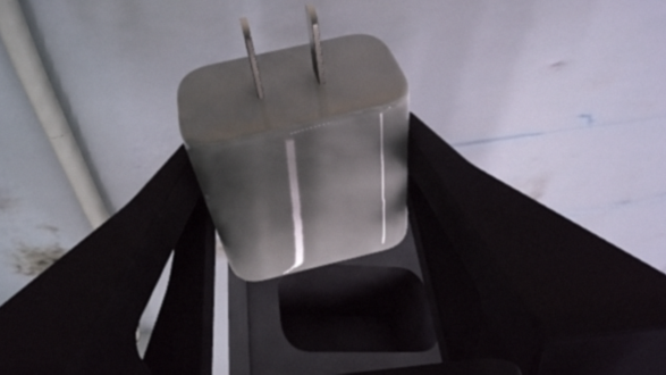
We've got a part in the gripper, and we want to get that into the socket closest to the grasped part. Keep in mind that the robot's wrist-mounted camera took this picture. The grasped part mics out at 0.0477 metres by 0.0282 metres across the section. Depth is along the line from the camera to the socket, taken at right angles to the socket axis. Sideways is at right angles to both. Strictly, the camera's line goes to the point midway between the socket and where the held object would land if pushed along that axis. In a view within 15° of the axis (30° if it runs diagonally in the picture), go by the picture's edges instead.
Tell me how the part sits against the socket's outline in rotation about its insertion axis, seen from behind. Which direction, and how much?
Counterclockwise, 6 degrees

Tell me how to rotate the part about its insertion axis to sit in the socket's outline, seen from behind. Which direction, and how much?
Clockwise, 6 degrees

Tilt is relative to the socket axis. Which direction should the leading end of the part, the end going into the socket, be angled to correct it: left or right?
left

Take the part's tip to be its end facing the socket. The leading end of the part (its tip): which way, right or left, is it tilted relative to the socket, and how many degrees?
Right, 18°

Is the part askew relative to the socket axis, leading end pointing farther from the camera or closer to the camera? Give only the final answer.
Farther

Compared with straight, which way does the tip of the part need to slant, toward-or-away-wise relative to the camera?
Toward the camera

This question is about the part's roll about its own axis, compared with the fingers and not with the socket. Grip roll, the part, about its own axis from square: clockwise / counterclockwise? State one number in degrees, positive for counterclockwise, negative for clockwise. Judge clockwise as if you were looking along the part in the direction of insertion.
9
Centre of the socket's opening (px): [358, 305]
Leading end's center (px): [314, 227]
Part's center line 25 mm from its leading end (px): [302, 162]
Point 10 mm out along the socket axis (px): [367, 287]
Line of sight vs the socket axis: 37°
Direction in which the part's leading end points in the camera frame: [0.10, 0.70, 0.71]
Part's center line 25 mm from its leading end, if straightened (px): [338, 161]
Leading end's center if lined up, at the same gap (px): [391, 242]
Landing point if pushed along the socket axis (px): [290, 293]
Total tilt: 20°
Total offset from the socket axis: 21.9 mm
